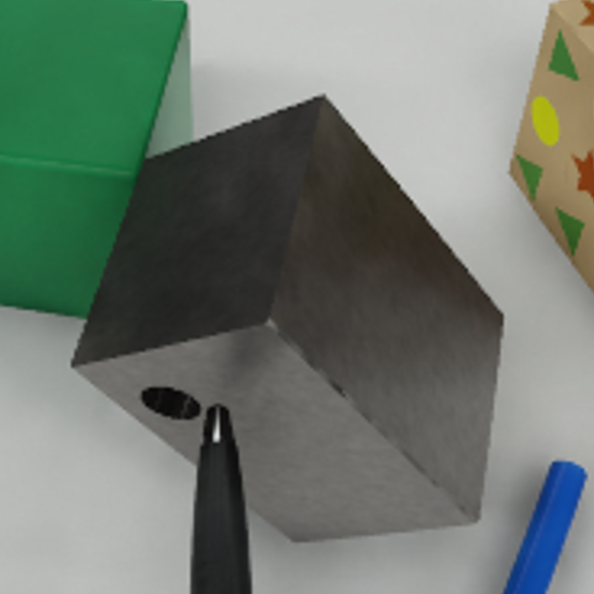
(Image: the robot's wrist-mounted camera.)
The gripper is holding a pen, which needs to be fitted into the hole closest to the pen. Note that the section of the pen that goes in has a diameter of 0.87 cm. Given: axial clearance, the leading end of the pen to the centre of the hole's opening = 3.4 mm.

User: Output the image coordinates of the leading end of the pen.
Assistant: (217, 408)

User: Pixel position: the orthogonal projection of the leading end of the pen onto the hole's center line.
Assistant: (165, 421)

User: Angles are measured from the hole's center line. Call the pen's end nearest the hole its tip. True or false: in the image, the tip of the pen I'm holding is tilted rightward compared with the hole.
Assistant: False

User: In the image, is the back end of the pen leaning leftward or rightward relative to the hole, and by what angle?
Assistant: Rightward, 14°

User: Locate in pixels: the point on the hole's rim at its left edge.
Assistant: (140, 394)

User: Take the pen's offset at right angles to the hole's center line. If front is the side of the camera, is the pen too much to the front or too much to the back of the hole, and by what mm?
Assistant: Too much to the front, 8.8 mm.

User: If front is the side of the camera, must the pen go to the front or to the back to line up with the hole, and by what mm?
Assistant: To the back, 8.8 mm.

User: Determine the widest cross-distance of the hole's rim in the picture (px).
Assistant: 63

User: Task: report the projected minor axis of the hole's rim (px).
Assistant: 29

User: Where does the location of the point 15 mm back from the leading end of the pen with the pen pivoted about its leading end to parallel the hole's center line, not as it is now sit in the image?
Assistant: (193, 497)

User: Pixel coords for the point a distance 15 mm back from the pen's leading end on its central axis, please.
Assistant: (219, 497)

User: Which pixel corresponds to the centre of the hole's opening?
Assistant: (170, 403)

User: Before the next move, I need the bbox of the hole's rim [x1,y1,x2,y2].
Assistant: [140, 386, 201, 419]

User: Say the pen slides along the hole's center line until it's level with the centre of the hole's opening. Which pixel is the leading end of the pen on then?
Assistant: (222, 389)

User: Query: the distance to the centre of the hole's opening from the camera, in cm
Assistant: 18.3 cm

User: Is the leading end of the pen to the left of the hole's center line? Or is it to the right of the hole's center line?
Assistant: Right

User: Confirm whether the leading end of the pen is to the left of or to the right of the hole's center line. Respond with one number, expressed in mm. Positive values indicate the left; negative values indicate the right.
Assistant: -7.1

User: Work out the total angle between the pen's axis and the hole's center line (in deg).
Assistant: 15
